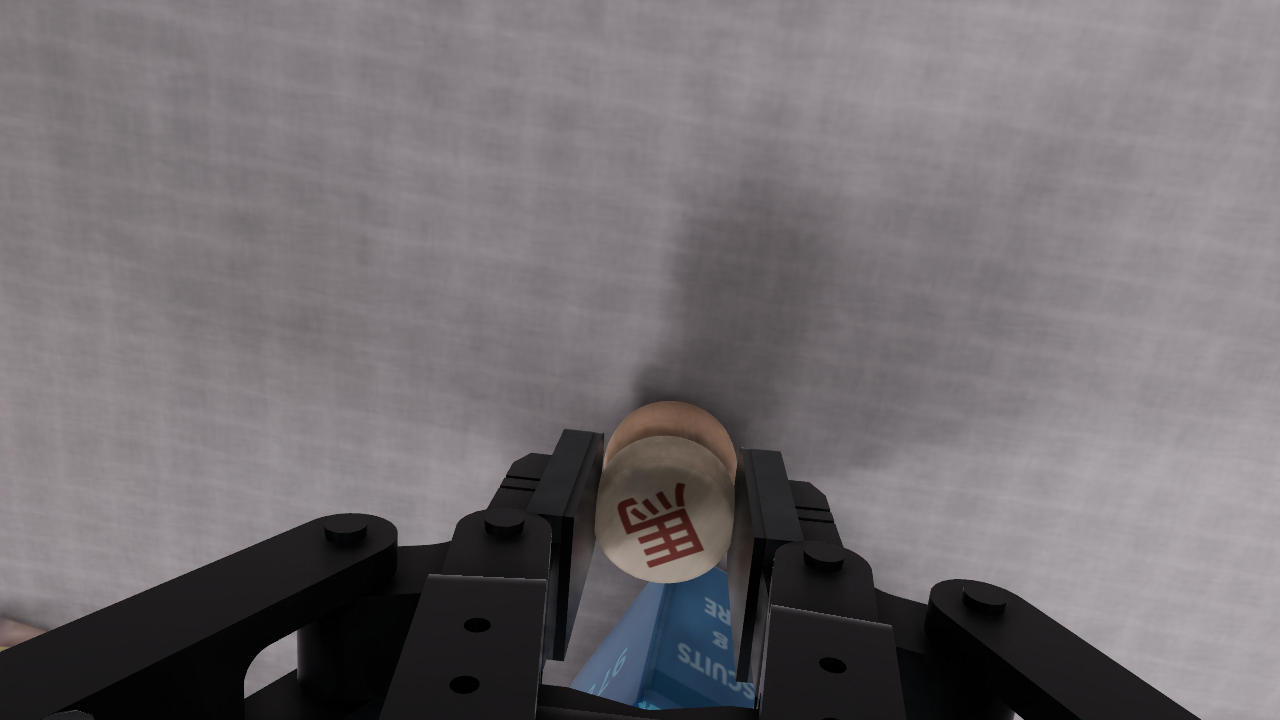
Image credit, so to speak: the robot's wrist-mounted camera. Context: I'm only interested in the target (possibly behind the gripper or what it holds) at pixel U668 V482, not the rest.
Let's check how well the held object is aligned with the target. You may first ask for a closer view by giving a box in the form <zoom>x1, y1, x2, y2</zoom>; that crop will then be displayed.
<zoom>540, 330, 780, 570</zoom>
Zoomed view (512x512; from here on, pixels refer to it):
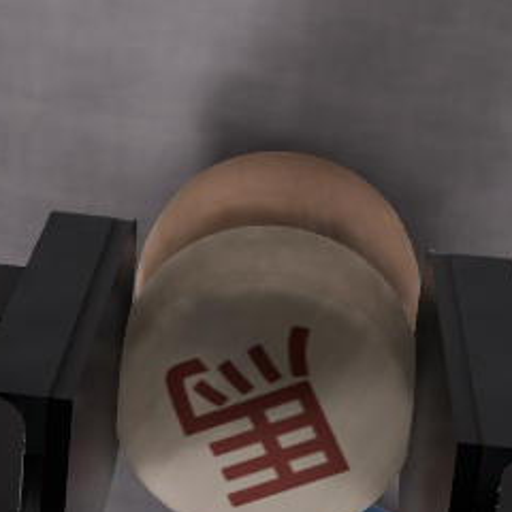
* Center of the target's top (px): (274, 325)
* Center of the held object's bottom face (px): (269, 350)
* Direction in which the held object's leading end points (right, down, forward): [0.08, -0.36, 0.93]
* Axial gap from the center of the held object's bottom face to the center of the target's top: 5.0 mm
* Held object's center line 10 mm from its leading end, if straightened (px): (262, 416)
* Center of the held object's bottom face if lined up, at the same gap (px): (271, 356)
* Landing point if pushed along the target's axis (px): (273, 320)

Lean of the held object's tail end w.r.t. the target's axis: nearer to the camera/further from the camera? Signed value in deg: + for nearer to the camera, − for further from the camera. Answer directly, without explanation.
2
